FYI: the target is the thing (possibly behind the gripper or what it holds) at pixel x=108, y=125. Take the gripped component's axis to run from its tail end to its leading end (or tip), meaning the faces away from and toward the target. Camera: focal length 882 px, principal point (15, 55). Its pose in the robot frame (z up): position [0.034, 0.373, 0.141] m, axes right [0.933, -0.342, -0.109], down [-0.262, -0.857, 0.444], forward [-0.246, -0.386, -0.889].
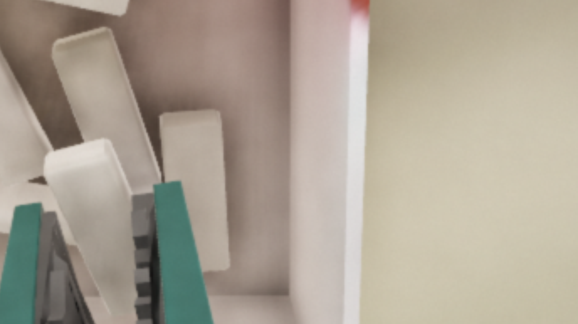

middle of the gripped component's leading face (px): (109, 219)
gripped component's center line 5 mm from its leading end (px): (109, 241)
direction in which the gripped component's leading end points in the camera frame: [0.09, -0.52, 0.85]
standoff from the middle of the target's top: 17.4 mm
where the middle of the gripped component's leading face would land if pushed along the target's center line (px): (111, 159)

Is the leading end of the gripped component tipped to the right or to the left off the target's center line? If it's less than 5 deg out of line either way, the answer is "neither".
neither

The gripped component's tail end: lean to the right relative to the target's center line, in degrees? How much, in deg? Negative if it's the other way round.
1

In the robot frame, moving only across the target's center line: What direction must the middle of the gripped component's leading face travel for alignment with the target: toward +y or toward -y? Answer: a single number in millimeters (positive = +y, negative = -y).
6.9

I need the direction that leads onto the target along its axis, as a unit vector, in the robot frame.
[0.00, 0.00, -1.00]

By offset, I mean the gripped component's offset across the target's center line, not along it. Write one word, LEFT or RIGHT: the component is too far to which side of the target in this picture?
RIGHT

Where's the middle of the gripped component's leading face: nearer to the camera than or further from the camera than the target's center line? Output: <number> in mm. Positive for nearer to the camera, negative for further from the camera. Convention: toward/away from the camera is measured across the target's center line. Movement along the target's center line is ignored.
-7.1

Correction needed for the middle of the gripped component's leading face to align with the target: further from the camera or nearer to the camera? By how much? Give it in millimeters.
nearer, 7.1 mm

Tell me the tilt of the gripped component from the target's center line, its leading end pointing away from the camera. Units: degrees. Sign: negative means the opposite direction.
-5

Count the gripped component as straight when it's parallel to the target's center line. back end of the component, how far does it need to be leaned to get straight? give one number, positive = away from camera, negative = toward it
-5°

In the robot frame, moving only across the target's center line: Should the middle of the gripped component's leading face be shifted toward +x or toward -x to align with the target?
+x
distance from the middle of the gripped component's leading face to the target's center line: 7.1 mm
